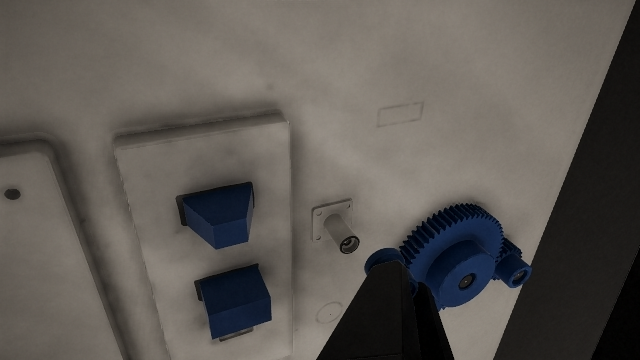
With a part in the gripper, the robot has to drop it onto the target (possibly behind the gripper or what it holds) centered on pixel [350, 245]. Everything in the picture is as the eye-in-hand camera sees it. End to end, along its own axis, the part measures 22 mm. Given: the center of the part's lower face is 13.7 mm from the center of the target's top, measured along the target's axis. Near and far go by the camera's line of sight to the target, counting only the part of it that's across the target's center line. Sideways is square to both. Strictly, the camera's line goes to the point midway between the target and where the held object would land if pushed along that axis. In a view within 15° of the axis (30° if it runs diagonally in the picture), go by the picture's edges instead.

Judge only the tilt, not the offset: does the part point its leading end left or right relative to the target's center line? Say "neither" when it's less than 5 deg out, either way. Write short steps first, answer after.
Leading end at (382, 262)
10 mm back along its center line: (394, 282)
If it were straight, that would be at (398, 281)
The difference has a component of 3.7 px left
At about 2.98 px/mm, that's 3.7 / 2.98 = 1.2 mm
Its rear end leans asin(1.2 / 10) = 7° that way, so its leading end points right
Final answer: Right

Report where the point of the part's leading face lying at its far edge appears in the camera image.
(390, 272)

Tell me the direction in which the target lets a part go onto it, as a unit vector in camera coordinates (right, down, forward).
[-0.40, -0.50, 0.77]

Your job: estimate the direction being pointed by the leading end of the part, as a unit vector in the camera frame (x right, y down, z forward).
[-0.27, -0.52, 0.81]

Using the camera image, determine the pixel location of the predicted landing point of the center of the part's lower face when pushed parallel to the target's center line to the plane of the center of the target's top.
(363, 238)

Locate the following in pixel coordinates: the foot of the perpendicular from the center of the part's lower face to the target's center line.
(368, 269)
